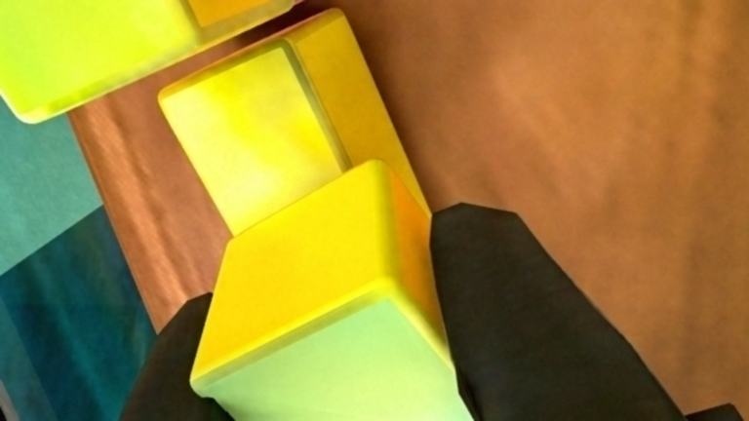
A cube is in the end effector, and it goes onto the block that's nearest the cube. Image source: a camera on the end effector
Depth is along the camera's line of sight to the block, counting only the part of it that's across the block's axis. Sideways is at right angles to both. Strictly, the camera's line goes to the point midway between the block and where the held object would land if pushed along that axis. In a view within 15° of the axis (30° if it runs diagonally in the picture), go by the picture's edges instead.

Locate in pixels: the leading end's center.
(352, 259)
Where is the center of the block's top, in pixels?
(296, 224)
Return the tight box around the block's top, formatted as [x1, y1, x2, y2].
[148, 32, 432, 366]
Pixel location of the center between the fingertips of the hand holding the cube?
(365, 313)
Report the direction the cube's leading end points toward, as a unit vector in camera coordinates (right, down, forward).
[-0.03, -0.56, 0.83]
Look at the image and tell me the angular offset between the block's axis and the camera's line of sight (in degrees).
37°
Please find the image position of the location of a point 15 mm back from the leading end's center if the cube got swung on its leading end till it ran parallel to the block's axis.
(321, 315)
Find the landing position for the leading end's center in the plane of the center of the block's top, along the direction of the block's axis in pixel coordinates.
(366, 234)
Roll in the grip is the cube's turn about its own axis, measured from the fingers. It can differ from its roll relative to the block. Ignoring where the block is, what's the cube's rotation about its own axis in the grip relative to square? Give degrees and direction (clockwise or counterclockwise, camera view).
8° counterclockwise
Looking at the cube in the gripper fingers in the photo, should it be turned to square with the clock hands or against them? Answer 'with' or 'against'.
with
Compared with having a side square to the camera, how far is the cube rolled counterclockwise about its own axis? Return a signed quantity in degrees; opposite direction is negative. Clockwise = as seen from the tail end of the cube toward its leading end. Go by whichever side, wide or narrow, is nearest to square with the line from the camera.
33
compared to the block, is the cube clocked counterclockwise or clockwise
counterclockwise
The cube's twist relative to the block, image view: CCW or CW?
CCW
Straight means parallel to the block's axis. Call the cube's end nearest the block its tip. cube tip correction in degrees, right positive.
17
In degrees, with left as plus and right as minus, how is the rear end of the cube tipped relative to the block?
-17°
